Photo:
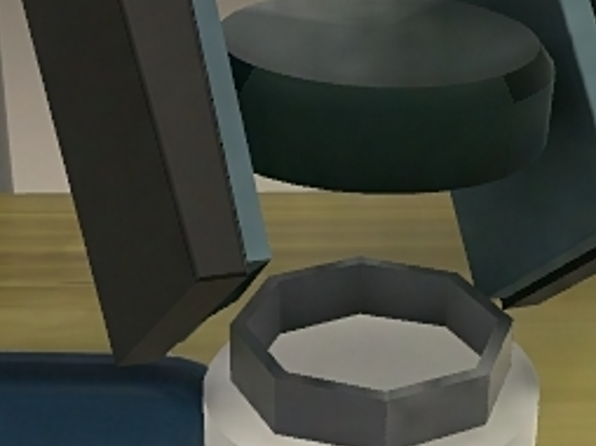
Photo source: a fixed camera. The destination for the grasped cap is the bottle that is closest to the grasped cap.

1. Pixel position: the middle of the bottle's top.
(371, 321)
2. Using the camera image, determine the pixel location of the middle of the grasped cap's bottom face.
(369, 129)
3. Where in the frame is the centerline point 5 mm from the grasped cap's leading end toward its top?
(374, 77)
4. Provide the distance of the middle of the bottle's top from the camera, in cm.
13.4 cm
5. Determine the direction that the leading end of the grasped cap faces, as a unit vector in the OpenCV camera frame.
[-0.06, 0.91, 0.41]
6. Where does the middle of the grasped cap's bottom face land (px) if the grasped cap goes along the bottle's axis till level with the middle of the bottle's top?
(364, 312)
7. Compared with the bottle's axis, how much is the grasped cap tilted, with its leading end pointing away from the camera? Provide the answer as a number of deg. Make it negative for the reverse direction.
-1
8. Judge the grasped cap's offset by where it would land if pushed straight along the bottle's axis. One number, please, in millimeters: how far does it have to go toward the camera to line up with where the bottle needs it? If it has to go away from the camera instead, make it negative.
+1.8 mm
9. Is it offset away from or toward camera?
Away
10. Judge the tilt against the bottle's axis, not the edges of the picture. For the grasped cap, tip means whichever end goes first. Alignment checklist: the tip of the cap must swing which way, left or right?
right
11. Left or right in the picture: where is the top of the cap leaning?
Right
